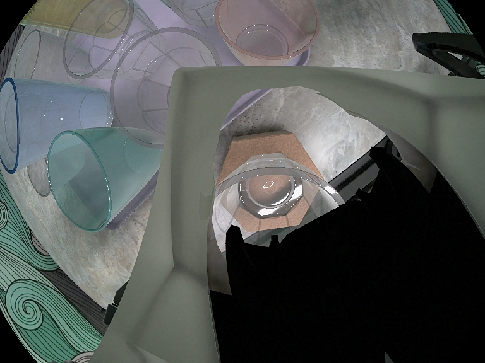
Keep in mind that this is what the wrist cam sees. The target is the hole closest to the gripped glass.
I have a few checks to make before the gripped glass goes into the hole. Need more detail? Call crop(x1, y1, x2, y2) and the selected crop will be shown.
crop(220, 130, 380, 290)
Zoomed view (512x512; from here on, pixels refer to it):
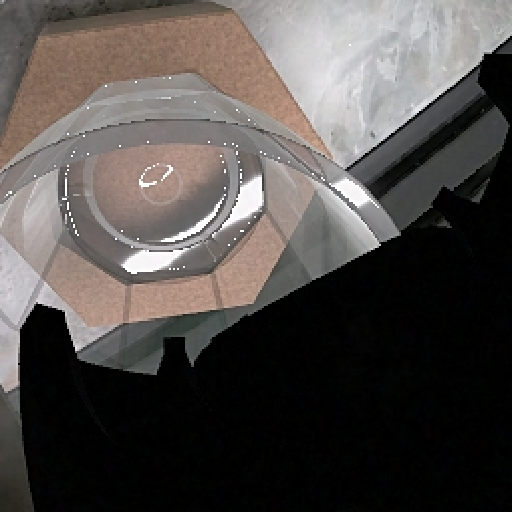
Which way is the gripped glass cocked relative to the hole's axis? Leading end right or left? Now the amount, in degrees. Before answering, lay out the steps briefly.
Leading end at [160, 180]
50 mm back along its center line: [166, 260]
If it were straight, that would be at [185, 262]
The difference has a component of 17.4 px left
At about 4.62 px/mm, that's 17.4 / 4.62 = 3.8 mm
Its back end leans asin(3.8 / 50) = 4° that way, so its leading end points right
Answer: Right, 4°
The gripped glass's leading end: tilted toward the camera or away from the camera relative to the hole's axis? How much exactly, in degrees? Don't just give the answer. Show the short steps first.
If it were straight, the gripped glass would be seen about 22° from end-on
It's seen about 20° from end-on
Its back end leans 22 - 20 = 2° toward the camera, so its leading end points away from the camera
Answer: Away, 2°
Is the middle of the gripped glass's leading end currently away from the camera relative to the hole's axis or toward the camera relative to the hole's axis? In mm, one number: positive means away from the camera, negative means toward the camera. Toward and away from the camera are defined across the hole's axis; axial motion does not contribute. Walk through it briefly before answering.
Leading end at [160, 180], hole at [157, 183]
Gap along the axis ≈ 6.4 mm
Pushed straight in, it lands at [158, 172]
Its miss has a component of 10.8 px toward the camera
Scale that way ≈ 3.07 px/mm
Offset = 10.8 / 3.07 = 3.5 mm
Answer: -3.5
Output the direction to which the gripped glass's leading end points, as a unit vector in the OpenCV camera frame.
[0.11, -0.32, 0.94]
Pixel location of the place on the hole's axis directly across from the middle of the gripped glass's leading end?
[160, 191]
